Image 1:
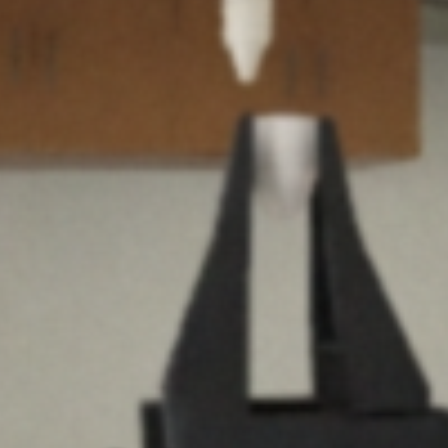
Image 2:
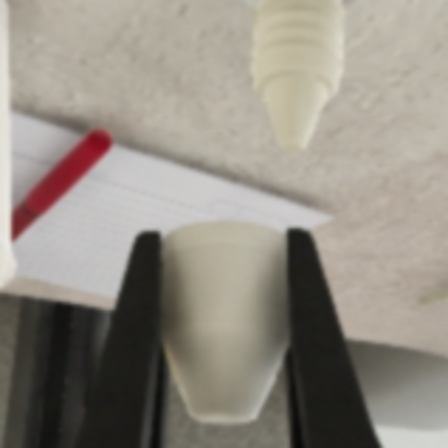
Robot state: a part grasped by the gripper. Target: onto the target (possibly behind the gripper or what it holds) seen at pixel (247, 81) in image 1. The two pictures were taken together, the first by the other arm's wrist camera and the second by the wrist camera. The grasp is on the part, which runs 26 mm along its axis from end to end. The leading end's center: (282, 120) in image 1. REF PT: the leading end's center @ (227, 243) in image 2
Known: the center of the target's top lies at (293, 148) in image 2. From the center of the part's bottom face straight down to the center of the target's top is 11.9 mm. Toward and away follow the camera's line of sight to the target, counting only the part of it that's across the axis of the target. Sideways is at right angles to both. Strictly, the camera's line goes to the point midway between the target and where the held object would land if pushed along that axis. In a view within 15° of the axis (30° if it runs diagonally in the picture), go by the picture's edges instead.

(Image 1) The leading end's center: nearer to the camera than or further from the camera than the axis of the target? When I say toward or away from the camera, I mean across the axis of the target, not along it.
nearer
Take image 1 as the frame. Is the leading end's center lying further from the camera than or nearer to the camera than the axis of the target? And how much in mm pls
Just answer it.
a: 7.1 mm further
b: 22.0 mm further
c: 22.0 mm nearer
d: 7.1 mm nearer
d
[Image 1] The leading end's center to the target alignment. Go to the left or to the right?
left
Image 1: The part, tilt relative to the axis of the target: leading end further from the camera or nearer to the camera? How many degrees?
1 degree further
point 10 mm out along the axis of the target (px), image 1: (247, 118)
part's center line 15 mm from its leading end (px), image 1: (282, 178)
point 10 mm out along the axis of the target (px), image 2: (291, 213)
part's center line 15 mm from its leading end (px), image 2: (225, 343)
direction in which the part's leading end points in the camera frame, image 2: [0.03, -0.94, 0.35]
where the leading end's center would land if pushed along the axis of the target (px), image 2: (230, 170)
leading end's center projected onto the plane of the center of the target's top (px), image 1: (283, 75)
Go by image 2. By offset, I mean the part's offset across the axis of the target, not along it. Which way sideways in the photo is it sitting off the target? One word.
left
